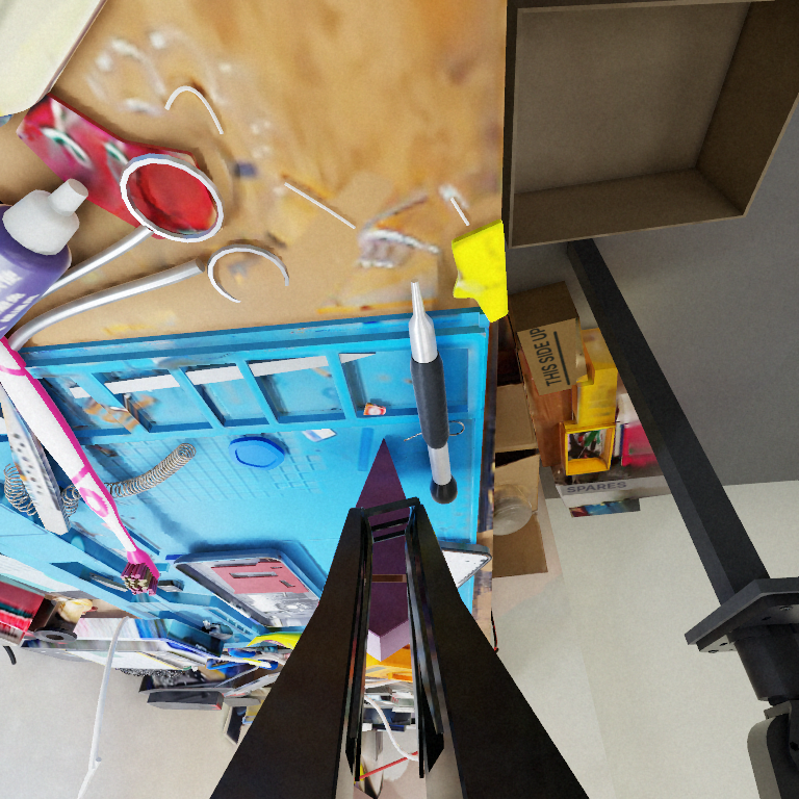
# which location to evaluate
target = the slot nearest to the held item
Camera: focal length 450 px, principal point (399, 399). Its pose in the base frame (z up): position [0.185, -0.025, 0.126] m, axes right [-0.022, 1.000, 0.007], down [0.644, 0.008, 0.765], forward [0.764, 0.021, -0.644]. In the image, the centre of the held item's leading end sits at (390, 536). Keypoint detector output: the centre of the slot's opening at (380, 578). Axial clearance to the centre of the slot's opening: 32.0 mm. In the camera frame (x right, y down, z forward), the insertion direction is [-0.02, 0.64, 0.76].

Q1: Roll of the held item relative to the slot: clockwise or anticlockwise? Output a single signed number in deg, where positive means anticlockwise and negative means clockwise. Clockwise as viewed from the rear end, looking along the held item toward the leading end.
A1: 15

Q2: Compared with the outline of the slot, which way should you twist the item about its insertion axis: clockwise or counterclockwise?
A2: Twist it clockwise.

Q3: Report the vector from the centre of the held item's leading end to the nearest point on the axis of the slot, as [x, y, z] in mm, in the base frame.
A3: [0.0, -3.5, 2.5]

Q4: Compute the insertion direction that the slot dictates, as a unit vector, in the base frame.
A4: [1.00, 0.00, 0.00]

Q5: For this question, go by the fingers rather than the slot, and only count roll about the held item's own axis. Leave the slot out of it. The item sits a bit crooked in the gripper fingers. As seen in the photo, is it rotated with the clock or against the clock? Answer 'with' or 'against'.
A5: against

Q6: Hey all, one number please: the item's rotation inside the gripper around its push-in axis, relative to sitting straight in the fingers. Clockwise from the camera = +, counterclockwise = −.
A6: -14°

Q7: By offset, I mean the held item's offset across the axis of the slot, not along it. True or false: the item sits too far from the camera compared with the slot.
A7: True

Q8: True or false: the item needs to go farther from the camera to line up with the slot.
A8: False

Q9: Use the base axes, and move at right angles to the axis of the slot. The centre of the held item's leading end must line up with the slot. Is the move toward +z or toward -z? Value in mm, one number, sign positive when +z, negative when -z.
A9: 3

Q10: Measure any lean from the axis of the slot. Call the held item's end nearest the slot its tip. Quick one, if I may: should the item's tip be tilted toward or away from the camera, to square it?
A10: Toward
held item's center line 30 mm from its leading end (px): (391, 508)
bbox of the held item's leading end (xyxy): [369, 529, 412, 544]
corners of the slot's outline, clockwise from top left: (359, 574), (402, 574), (402, 581), (358, 581)
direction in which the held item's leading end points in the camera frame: [-0.02, 0.51, 0.86]
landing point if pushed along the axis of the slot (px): (390, 571)
